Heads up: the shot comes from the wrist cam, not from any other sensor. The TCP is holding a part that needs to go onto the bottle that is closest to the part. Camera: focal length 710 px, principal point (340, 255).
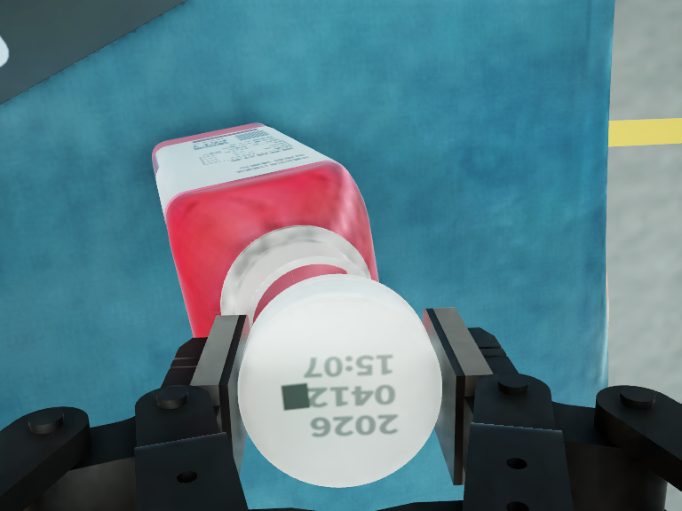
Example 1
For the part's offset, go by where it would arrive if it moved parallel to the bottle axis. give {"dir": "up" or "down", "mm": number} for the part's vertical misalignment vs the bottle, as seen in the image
{"dir": "down", "mm": 2.3}

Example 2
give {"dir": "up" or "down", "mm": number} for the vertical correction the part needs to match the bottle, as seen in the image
{"dir": "up", "mm": 2.3}

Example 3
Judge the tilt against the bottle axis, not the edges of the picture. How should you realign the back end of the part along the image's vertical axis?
Tilt it down

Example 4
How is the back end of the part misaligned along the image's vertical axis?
Tilted up
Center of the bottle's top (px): (314, 324)
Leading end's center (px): (337, 365)
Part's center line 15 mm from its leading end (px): (340, 390)
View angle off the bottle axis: 25°
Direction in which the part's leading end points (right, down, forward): [-0.03, -0.17, 0.98]
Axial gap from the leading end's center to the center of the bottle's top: 18.9 mm
